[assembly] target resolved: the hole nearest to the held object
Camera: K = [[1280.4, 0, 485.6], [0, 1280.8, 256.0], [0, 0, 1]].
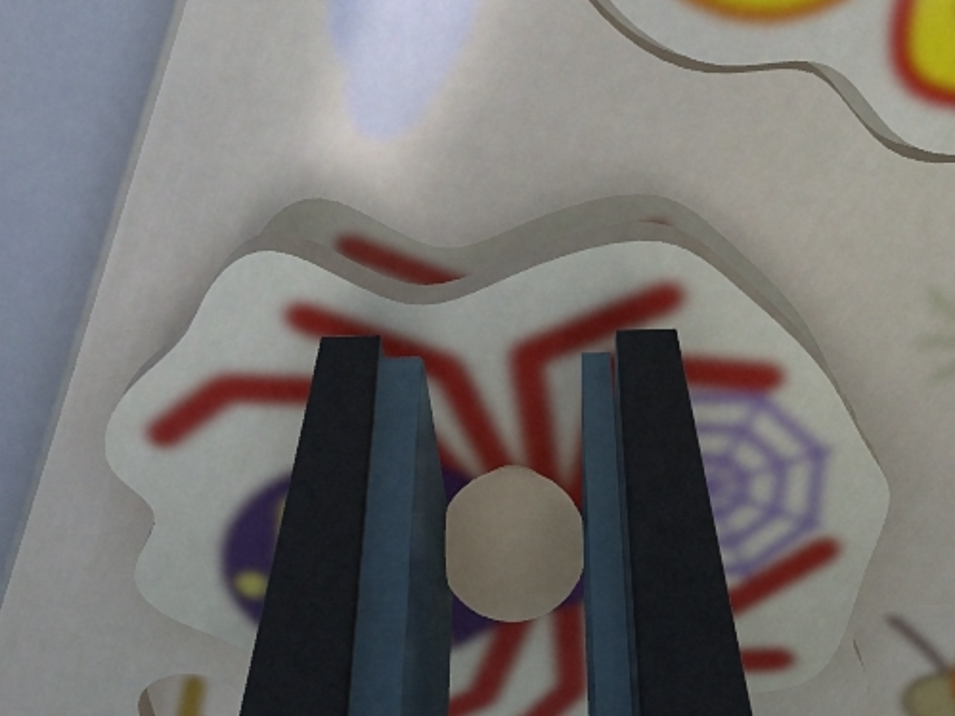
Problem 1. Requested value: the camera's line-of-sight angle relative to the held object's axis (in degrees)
39
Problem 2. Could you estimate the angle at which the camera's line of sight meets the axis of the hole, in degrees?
36
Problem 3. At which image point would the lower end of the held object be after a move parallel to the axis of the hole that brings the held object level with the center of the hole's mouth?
(498, 425)
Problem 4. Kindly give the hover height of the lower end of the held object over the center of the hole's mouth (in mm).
13.1
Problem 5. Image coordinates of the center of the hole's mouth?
(504, 453)
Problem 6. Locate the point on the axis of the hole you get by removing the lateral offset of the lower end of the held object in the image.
(498, 537)
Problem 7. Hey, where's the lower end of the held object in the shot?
(492, 507)
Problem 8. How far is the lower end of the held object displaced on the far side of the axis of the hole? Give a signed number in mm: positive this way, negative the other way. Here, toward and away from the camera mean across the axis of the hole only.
-3.4
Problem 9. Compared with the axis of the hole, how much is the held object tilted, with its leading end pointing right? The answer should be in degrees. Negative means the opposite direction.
-1
